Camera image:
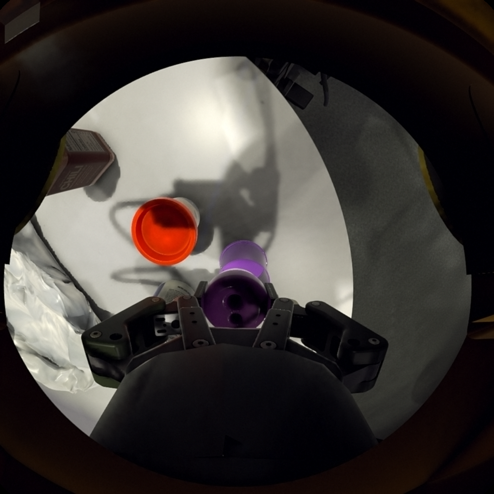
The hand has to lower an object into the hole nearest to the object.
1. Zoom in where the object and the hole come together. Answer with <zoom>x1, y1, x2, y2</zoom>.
<zoom>190, 250, 300, 360</zoom>
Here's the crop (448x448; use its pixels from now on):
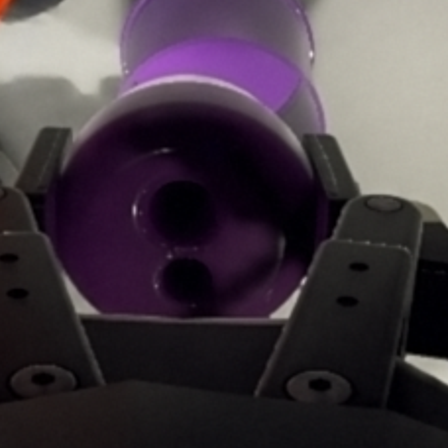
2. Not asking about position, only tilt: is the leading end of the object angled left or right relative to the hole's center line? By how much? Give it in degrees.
0 degrees
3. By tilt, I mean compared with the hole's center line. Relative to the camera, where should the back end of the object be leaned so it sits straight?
Away from the camera
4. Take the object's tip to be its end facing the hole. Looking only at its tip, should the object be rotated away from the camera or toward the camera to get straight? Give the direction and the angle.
Toward the camera, 7°
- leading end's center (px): [187, 174]
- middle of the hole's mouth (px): [218, 135]
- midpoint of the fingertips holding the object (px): [186, 175]
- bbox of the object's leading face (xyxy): [83, 75, 291, 264]
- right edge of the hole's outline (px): [320, 137]
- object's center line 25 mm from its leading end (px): [185, 234]
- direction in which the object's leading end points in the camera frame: [-0.03, -0.22, 0.97]
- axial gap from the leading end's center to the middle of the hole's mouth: 12.7 mm
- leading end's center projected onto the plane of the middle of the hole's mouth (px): [188, 141]
